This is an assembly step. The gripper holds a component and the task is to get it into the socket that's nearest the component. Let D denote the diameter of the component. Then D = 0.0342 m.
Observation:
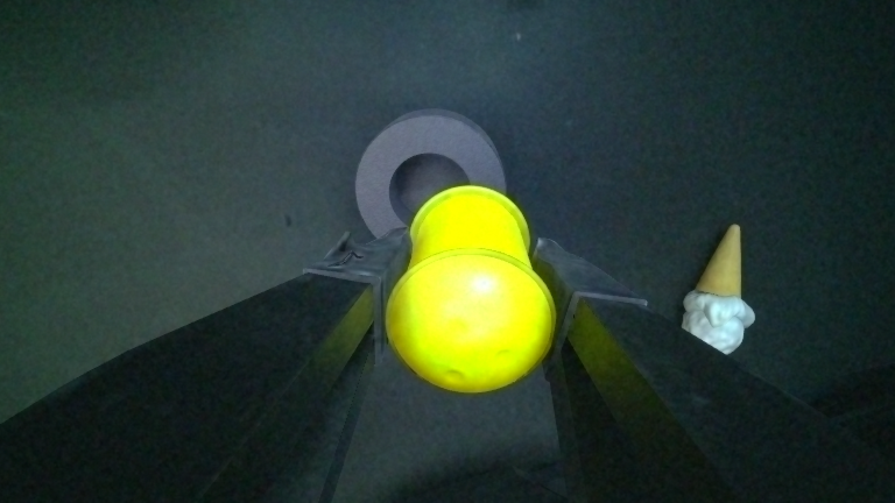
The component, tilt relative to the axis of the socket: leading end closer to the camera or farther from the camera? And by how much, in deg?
Farther, 0.5 degrees
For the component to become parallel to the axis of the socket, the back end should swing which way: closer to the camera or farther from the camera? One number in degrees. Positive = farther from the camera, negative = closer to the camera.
0.5
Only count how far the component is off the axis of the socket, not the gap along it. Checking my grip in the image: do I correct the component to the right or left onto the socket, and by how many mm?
Left, 15.3 mm
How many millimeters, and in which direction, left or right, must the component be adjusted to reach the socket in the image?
15.3 mm, left
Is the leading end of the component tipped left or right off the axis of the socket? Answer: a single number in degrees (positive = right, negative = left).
0.3
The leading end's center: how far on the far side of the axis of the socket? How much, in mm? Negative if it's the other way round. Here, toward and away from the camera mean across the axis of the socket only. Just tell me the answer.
-8.0
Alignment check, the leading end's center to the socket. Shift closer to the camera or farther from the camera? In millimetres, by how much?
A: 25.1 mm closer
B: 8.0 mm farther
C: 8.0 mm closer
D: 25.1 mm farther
B
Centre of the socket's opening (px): (430, 194)
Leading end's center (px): (468, 243)
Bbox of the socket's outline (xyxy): [388, 153, 471, 232]
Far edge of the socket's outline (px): (426, 232)
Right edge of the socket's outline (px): (471, 199)
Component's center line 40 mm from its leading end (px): (470, 323)
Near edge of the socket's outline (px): (434, 153)
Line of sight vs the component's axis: 23.3 degrees
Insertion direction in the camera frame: [0.04, -0.42, 0.91]
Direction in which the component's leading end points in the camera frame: [0.04, -0.41, 0.91]
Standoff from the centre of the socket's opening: 65.9 mm
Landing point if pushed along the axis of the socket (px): (467, 181)
